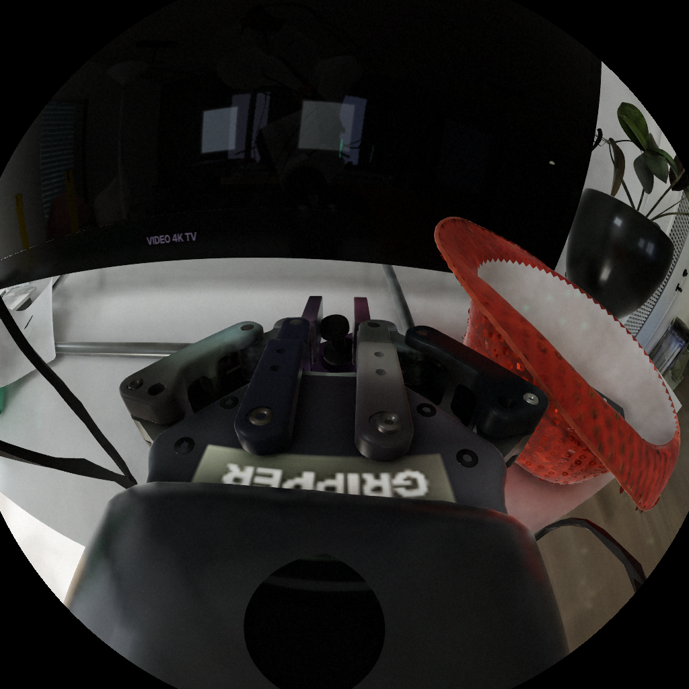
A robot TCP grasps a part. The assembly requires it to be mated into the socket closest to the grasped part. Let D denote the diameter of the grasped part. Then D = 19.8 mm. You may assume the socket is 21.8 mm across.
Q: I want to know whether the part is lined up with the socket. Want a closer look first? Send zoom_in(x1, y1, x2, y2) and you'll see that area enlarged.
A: zoom_in(290, 290, 390, 390)
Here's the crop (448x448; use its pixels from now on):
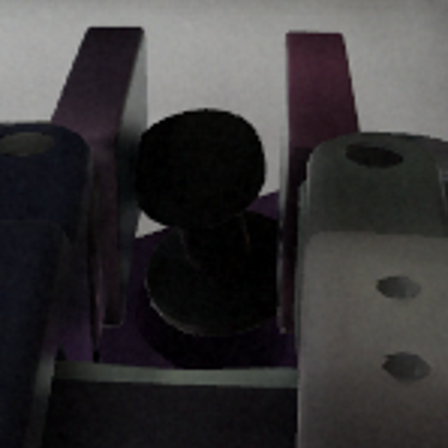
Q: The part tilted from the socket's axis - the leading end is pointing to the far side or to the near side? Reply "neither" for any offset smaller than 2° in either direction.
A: far side
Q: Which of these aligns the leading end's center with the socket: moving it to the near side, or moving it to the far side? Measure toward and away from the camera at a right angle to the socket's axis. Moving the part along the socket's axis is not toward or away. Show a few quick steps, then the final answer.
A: Leading end at [225, 279], socket at [219, 313]
Gap along the axis ≈ 4.5 mm
Pushed straight in, it lands at [222, 304]
Its miss has a component of 9.3 px to the far side
Scale that way ≈ 5.41 px/mm
Offset = 9.3 / 5.41 = 1.7 mm
Answer: near side
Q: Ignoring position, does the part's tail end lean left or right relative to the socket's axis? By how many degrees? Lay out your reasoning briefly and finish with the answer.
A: Leading end at [225, 279]
20 mm back along its center line: [195, 163]
If it were straight, that would be at [244, 154]
The difference has a component of 46.9 px left
At about 8.63 px/mm, that's 46.9 / 8.63 = 5.4 mm
Its tail end leans asin(5.4 / 20) = 16° that way, so its leading end points right
Answer: left, 16°
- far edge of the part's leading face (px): [232, 223]
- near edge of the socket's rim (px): [210, 376]
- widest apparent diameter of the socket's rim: 169 px
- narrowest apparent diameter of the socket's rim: 118 px
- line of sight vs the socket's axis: 45°
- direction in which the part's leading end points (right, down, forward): [0.17, 0.69, 0.70]
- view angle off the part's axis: 44°
